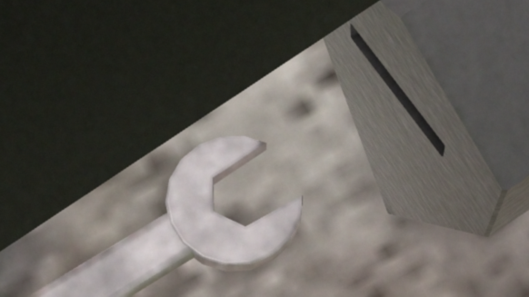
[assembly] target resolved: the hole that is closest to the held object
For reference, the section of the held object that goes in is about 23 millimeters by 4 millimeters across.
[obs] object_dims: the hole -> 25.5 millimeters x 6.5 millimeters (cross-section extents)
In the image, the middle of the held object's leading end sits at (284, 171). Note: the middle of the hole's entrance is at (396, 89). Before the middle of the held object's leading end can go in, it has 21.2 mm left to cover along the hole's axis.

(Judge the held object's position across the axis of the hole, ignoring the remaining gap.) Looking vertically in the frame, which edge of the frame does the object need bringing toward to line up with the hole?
The top edge
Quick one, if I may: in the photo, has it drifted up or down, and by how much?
Down, 1.3 mm
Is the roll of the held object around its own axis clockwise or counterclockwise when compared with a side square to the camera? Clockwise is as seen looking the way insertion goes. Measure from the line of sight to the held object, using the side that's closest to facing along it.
Counterclockwise
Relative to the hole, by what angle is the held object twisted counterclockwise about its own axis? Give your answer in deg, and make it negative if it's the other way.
1
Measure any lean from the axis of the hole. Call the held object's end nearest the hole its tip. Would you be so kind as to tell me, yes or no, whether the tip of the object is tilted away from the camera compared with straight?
Yes
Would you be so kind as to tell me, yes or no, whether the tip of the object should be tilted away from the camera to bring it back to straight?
No
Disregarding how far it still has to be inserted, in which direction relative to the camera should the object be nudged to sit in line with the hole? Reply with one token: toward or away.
toward
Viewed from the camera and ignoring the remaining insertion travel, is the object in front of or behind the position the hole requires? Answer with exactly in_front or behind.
behind
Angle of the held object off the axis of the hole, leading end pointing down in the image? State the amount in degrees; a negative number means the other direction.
2
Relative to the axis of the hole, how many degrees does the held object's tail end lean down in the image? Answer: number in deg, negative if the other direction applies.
-2
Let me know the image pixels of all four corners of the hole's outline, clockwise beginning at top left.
(350, 22), (445, 145), (442, 157), (350, 37)
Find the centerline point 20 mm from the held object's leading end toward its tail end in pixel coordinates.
(183, 232)
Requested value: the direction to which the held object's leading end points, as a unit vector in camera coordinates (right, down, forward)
[0.85, -0.48, 0.23]
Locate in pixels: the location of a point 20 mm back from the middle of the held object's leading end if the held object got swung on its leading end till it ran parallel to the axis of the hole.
(185, 236)
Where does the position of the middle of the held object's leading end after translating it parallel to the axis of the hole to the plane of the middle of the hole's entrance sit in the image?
(387, 104)
